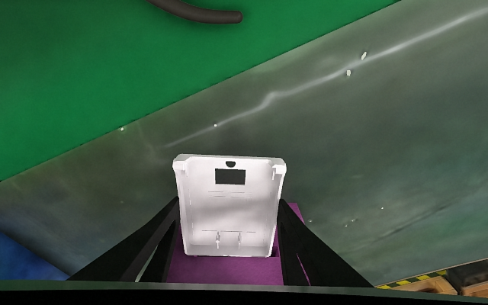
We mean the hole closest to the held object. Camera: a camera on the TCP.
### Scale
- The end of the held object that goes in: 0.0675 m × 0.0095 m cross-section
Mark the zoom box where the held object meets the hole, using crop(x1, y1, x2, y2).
crop(130, 120, 300, 290)
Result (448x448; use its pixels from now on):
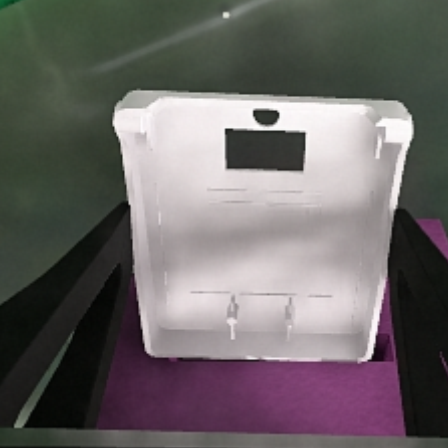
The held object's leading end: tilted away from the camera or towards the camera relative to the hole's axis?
Away
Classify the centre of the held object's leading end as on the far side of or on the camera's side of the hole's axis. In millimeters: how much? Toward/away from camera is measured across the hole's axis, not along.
Camera's side, 1 mm
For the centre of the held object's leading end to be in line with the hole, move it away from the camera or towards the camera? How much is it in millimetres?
Away, 1 mm
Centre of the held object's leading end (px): [260, 346]
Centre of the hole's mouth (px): [282, 346]
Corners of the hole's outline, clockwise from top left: [175, 331], [389, 333], [394, 361], [168, 360]
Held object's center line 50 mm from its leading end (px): [262, 224]
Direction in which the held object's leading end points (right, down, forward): [-0.05, 0.87, 0.48]
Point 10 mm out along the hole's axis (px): [283, 323]
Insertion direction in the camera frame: [-0.03, 0.91, 0.42]
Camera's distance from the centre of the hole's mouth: 18.4 cm
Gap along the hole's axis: 1 mm
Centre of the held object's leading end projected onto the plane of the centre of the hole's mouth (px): [260, 348]
